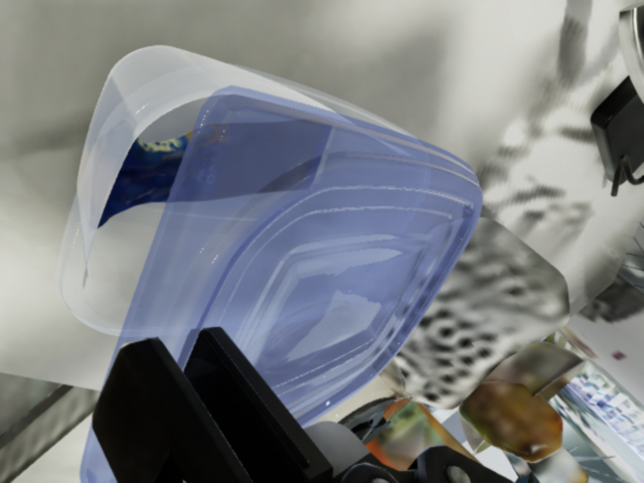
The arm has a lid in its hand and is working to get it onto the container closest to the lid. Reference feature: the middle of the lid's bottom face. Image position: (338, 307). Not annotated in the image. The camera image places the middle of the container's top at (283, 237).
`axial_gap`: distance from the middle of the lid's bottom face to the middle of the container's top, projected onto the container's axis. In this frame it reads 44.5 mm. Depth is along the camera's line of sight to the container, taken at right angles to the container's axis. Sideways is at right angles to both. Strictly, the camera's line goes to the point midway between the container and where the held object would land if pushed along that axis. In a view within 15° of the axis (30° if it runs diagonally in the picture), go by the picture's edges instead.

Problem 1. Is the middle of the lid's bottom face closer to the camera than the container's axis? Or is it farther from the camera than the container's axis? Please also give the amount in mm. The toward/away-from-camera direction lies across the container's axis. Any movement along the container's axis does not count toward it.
6.9 mm closer

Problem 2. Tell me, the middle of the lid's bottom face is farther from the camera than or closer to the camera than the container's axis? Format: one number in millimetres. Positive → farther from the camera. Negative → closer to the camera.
-6.9

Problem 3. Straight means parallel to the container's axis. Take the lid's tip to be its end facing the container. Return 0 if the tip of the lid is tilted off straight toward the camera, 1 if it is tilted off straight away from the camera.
0

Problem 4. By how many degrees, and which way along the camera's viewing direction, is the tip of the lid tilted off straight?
5° toward the camera

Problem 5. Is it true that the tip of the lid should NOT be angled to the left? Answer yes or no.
yes

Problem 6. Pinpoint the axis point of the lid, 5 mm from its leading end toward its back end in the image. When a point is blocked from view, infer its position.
(348, 316)

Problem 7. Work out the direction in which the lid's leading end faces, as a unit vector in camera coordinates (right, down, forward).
[-0.70, -0.53, 0.48]

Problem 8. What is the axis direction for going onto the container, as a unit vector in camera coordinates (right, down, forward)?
[-0.51, -0.64, 0.57]

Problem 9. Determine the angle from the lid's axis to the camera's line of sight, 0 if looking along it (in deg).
68

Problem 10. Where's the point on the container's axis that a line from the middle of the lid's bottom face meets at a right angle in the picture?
(341, 316)

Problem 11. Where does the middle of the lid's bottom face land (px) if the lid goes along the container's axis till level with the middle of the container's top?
(278, 227)

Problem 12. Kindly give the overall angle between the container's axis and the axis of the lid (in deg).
13
